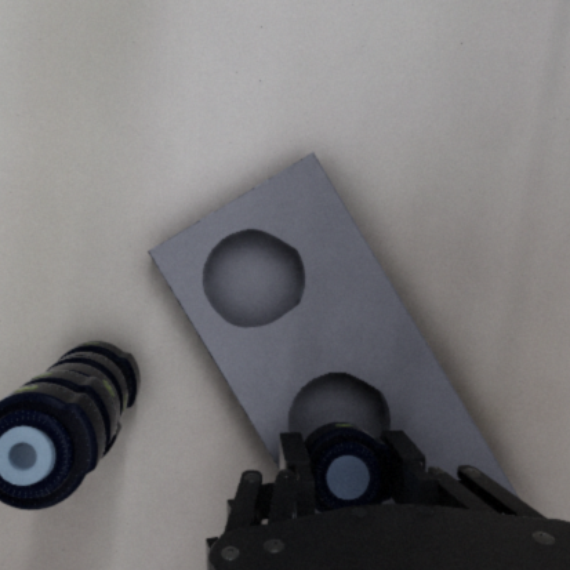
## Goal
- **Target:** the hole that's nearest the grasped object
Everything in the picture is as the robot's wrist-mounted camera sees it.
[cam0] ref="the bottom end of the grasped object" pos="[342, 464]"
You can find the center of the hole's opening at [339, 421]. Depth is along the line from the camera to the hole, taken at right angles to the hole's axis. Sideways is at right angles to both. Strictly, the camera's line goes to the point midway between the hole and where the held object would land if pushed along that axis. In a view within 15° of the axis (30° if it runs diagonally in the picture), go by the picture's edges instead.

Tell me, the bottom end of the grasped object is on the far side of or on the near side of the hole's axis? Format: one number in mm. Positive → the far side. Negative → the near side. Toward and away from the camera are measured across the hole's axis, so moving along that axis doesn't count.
+11
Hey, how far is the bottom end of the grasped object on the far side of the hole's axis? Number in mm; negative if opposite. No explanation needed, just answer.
+11
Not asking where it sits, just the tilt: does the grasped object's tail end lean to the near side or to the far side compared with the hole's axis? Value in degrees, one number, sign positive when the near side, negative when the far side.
+3.9
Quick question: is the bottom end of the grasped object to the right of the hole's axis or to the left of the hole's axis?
Left
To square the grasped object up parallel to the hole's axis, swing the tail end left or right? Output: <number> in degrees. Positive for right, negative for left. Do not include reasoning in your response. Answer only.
-3.4
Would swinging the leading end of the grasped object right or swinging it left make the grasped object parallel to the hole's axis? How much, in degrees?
3.4 degrees right
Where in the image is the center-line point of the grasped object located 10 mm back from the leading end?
[349, 475]
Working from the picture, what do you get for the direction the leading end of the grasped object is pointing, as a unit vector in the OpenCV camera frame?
[-0.02, 0.07, 1.00]
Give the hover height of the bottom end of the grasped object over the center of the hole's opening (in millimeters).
7
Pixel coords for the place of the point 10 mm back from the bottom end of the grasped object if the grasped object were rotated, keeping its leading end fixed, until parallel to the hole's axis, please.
[348, 477]
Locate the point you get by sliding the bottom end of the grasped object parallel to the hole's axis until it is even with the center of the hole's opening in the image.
[338, 457]
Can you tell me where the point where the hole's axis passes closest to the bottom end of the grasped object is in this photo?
[343, 427]
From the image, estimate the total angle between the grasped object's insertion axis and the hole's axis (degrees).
5.2
